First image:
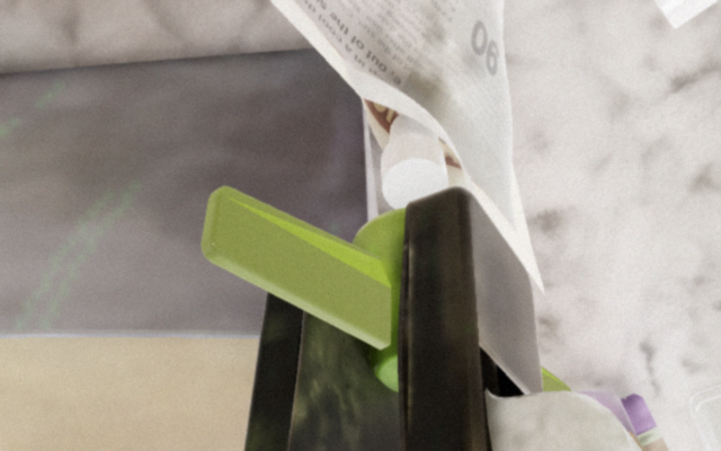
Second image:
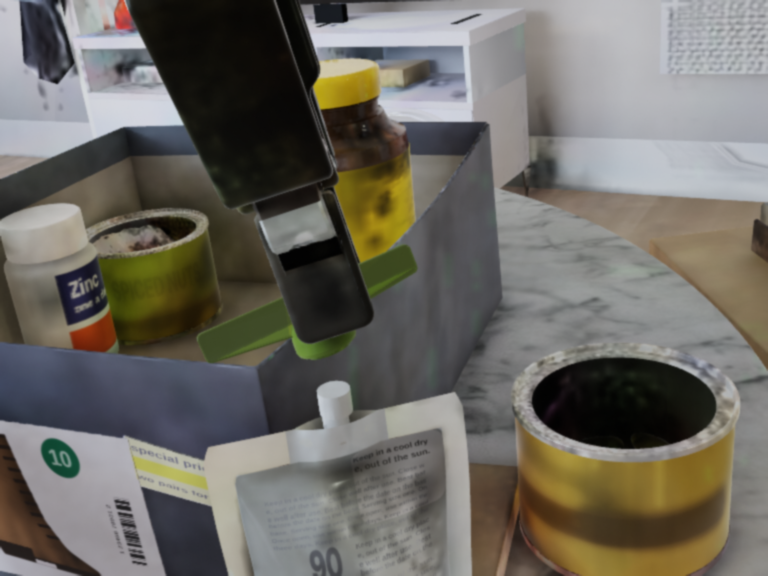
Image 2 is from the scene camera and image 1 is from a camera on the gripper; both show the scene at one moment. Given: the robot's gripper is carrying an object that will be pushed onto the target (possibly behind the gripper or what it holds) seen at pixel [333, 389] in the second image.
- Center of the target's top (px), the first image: [415, 187]
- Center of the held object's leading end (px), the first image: [418, 237]
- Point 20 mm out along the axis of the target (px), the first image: [423, 272]
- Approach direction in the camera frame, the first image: [0.00, -0.58, 0.81]
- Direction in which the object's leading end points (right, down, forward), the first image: [0.02, -0.80, 0.61]
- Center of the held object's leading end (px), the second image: [329, 349]
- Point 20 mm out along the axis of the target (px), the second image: [324, 327]
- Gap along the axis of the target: 13.0 mm
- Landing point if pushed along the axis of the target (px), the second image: [335, 388]
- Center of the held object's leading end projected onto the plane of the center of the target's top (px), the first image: [413, 184]

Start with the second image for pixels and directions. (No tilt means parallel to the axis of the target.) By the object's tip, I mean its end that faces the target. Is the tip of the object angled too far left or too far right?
Too far right

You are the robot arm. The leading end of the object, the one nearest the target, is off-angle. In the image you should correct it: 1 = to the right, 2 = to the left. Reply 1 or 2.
2

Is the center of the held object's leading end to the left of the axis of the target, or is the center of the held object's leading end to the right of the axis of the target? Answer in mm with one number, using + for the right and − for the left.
0.6

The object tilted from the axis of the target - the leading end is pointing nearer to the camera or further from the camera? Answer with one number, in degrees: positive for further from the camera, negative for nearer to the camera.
-10

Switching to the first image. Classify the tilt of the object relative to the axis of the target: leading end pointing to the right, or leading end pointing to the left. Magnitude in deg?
Right, 3 deg

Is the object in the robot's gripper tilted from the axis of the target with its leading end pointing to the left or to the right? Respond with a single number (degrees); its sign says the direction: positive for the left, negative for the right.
-3

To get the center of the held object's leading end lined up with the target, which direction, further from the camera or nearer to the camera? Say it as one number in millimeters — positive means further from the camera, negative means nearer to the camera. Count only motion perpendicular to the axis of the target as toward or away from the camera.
0.5

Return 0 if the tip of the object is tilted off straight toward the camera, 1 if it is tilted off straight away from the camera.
0
